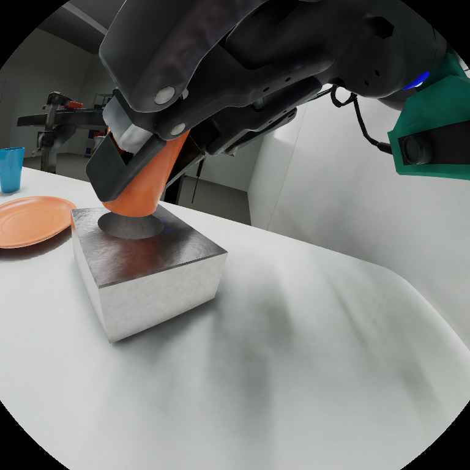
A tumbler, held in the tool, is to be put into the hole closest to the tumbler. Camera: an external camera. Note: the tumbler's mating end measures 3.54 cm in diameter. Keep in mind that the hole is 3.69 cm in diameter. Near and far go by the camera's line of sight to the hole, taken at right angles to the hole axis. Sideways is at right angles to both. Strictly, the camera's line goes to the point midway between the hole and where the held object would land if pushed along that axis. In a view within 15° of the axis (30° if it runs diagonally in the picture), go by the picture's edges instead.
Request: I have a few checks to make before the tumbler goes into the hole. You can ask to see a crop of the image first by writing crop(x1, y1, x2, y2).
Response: crop(60, 150, 200, 290)
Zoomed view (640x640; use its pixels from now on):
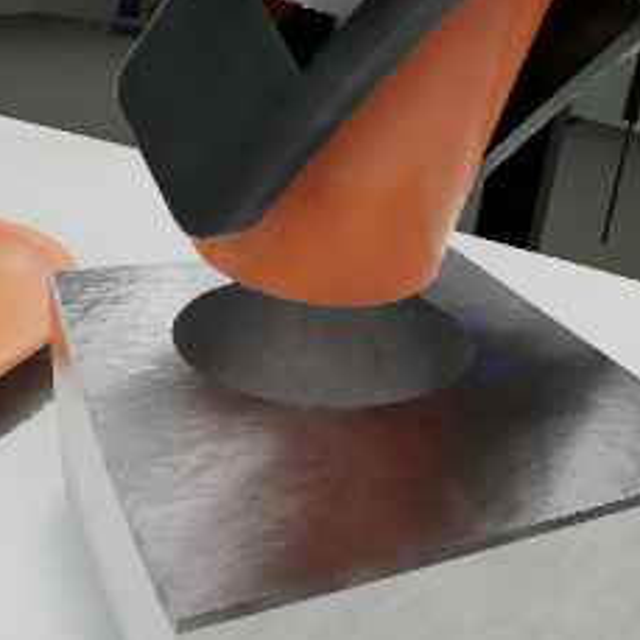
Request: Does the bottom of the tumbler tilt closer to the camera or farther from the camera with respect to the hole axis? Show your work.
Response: If it were straight, the tumbler would be seen about 71° from end-on
It's seen about 67° from end-on
Its back end leans 71 - 67 = 4° closer to the camera, so its bottom points farther from the camera
=> Farther
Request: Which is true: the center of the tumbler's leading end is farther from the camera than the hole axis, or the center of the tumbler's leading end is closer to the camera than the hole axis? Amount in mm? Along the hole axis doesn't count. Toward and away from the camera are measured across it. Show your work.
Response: Bottom at x=313, y=248, hole at x=323, y=331
Gap along the axis ≈ 9.0 mm
Pushed straight in, it lands at x=306, y=320
Its miss has a component of 9.7 px farther from the camera
Scale that way ≈ 3.38 px/mm
Offset = 9.7 / 3.38 = 2.9 mm
=> Farther, 2.9 mm
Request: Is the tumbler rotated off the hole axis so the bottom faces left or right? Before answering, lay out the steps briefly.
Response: Bottom at x=313, y=248
10 mm back along its center line: x=329, y=167
If it were straight, that would be at x=323, y=164
The difference has a component of 6.7 px right
At about 8.54 px/mm, that's 6.7 / 8.54 = 0.8 mm
Its back end leans asin(0.8 / 10) = 5° that way, so its bottom points left
=> Left
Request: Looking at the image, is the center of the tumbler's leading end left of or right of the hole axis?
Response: Left
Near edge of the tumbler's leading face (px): x=305, y=306
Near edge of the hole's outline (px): x=320, y=406
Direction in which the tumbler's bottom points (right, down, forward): [-0.37, 0.85, 0.37]
